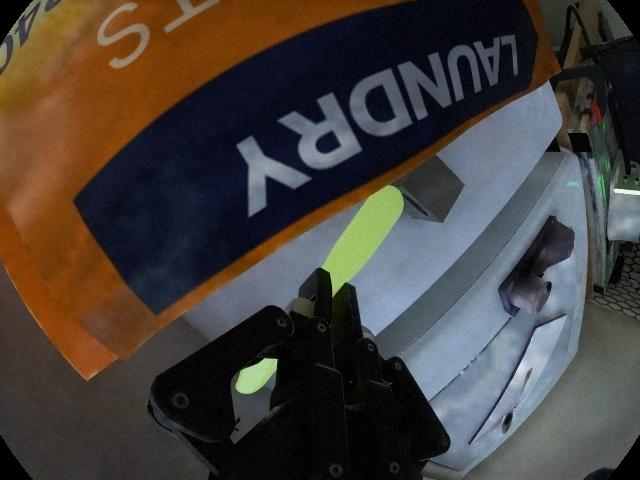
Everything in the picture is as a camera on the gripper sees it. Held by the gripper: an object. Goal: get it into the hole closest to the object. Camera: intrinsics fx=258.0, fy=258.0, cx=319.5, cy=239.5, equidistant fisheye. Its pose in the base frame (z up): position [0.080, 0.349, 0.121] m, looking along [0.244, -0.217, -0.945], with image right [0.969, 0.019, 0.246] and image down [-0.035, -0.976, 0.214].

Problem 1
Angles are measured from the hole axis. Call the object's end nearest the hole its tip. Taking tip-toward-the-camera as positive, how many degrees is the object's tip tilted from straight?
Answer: 4 degrees
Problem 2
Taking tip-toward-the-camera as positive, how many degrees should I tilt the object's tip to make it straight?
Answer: -4 degrees
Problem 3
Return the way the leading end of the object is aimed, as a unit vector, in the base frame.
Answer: [0.58, 0.81, 0.08]
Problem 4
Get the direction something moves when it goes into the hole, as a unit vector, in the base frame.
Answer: [0.58, 0.82, 0.00]
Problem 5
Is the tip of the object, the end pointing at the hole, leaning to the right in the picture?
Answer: Yes
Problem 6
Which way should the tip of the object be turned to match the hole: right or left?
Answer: Left
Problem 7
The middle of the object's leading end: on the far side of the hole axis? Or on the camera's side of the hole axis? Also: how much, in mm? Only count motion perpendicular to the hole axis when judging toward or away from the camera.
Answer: Hard to tell from this view: somewhere between 22 mm to the camera's side and 12 mm to the camera's side. I'd look again from closer, or from another side.
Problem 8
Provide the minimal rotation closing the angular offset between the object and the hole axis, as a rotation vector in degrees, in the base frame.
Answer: [-4, 3, 0]
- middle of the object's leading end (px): (397, 188)
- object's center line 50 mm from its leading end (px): (345, 258)
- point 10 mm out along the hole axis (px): (407, 217)
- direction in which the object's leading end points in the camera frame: [0.59, -0.80, -0.11]
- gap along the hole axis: 2 mm
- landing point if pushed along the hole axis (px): (399, 185)
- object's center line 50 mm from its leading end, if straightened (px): (347, 260)
